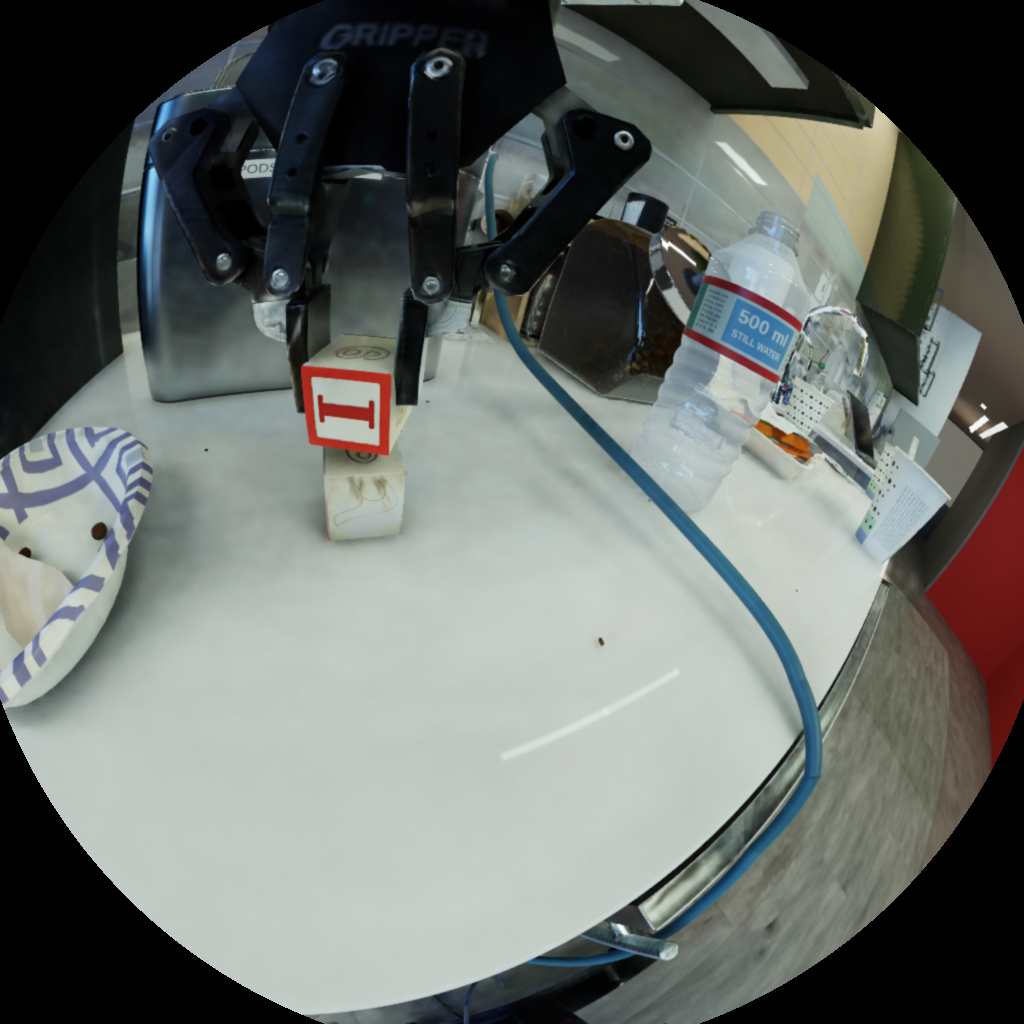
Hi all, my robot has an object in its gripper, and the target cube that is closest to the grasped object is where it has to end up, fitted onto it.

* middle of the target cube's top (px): x=361, y=451
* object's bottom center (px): x=363, y=426
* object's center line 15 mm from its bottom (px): x=362, y=389
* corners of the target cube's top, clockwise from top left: x=323, y=433, x=394, y=431, x=407, y=472, x=322, y=477
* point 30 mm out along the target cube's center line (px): x=365, y=377
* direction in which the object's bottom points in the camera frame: [-0.20, 0.70, 0.69]
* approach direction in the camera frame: [-0.25, 0.76, 0.60]
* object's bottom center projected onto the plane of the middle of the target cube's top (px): x=362, y=451
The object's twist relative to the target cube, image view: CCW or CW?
CW
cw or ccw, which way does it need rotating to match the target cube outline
ccw
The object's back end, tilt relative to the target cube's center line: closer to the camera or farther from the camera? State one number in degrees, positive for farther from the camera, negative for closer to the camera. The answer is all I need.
-5
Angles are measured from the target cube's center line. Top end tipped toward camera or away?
toward
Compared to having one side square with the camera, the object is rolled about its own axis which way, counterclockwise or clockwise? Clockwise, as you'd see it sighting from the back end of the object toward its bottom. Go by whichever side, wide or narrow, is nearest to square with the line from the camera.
clockwise
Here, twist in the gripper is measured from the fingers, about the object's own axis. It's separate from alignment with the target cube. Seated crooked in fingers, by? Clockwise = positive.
+9°
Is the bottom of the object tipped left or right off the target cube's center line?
right
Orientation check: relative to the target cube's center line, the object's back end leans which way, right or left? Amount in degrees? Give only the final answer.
4 degrees left
